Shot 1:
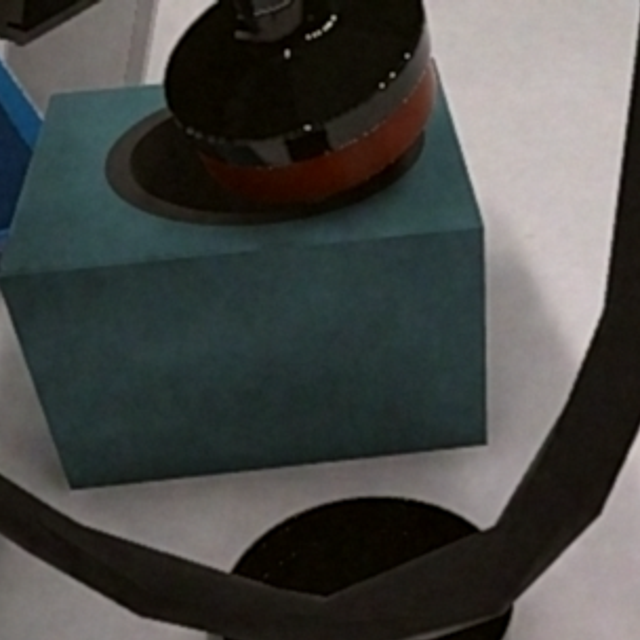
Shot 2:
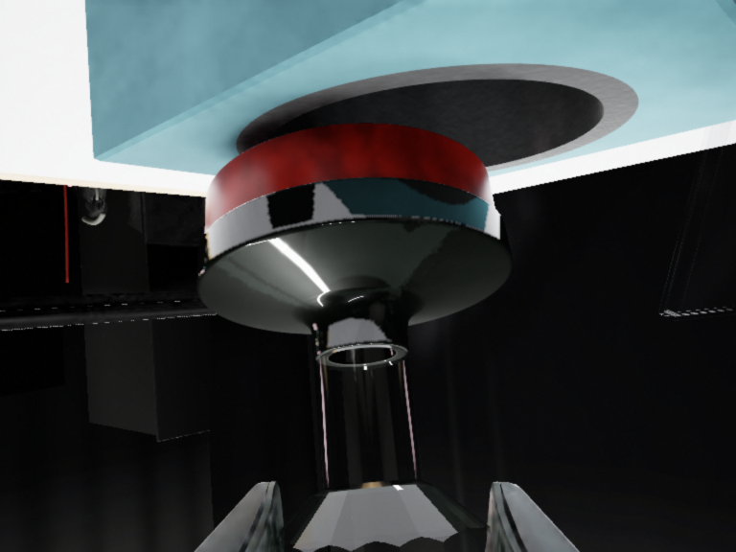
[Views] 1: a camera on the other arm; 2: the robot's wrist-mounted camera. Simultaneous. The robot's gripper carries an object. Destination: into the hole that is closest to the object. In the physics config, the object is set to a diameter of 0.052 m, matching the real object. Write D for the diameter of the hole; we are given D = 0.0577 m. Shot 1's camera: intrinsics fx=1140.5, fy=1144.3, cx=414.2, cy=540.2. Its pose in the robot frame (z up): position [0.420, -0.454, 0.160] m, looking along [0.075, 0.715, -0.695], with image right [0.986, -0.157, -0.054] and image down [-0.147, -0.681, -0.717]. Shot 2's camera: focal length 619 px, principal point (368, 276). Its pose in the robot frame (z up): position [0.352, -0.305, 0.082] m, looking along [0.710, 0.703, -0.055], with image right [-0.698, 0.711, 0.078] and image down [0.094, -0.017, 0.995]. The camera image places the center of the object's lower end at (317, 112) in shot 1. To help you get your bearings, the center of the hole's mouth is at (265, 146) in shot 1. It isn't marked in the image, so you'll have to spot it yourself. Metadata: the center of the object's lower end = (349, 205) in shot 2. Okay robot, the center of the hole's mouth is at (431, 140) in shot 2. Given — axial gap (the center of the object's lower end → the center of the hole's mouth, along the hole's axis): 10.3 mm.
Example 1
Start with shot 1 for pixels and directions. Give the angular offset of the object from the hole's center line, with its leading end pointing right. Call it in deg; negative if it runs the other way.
13
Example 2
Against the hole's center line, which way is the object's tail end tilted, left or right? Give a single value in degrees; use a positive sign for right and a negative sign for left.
-13
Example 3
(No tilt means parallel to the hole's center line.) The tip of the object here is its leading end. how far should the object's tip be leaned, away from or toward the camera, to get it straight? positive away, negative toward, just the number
-13°
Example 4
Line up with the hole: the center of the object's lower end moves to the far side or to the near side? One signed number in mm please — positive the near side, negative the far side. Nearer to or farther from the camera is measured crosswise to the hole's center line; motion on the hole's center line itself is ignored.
-10.3
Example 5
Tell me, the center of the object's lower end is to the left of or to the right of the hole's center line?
Right
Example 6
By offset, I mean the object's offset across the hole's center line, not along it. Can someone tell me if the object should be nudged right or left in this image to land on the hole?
It should be nudged left.
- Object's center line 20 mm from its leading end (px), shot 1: (282, 24)
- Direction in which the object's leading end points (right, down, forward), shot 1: [0.25, 0.50, 0.83]
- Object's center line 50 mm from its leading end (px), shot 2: (374, 504)
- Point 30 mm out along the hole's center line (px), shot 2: (445, 309)
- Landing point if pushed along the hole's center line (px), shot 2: (345, 148)
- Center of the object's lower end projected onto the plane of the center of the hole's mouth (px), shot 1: (322, 161)
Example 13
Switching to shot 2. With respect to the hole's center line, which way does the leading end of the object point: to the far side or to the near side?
Far side
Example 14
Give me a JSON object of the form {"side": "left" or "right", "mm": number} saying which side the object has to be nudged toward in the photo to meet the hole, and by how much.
{"side": "right", "mm": 15.4}
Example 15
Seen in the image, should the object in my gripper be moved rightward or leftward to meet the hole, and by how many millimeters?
Rightward, 15.4 mm
